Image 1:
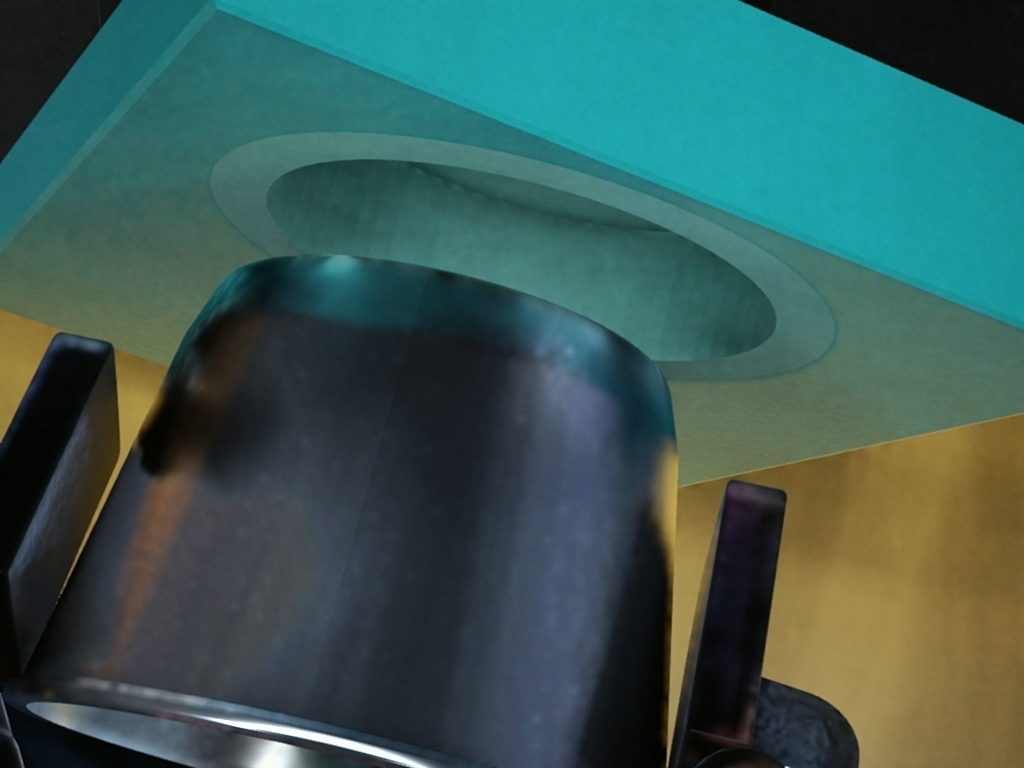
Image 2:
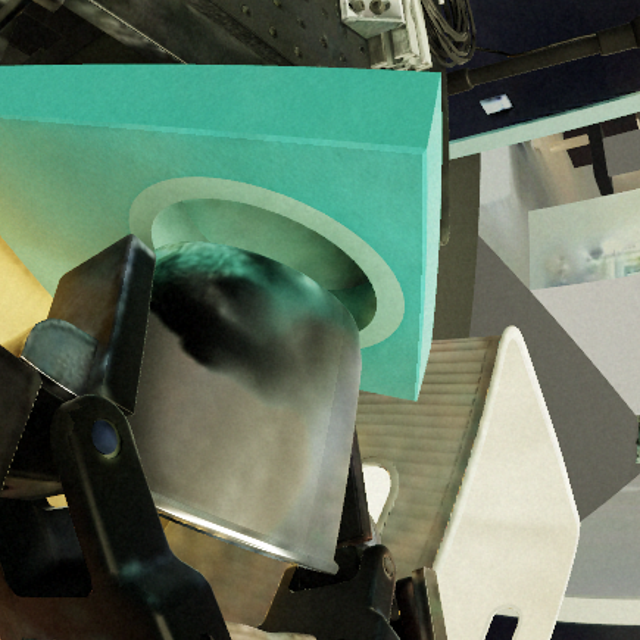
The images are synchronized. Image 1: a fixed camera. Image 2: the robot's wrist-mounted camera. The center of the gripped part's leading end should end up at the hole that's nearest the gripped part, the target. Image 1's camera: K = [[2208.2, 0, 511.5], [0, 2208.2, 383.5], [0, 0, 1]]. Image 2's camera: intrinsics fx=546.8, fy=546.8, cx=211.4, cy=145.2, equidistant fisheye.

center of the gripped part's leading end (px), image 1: x=446, y=336
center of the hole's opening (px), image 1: x=519, y=268
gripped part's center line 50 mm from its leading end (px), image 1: x=349, y=732
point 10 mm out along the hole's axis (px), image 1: x=500, y=341
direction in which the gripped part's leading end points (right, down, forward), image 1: [0.22, -0.94, 0.26]
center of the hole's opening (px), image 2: x=259, y=279
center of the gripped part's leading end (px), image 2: x=250, y=306
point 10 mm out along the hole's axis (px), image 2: x=245, y=309
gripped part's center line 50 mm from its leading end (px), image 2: x=168, y=490
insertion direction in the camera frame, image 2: [0.40, -0.68, 0.61]
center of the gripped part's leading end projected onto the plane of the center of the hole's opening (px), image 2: x=268, y=264
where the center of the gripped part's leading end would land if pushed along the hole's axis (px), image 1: x=473, y=239
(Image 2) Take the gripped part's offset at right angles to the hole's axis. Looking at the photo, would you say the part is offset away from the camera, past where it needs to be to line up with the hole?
No
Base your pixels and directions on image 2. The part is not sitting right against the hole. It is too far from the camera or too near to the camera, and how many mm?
Too near to the camera, by 9.7 mm.
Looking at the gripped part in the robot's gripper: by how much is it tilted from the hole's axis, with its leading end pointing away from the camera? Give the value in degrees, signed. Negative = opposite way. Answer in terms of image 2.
-0.3
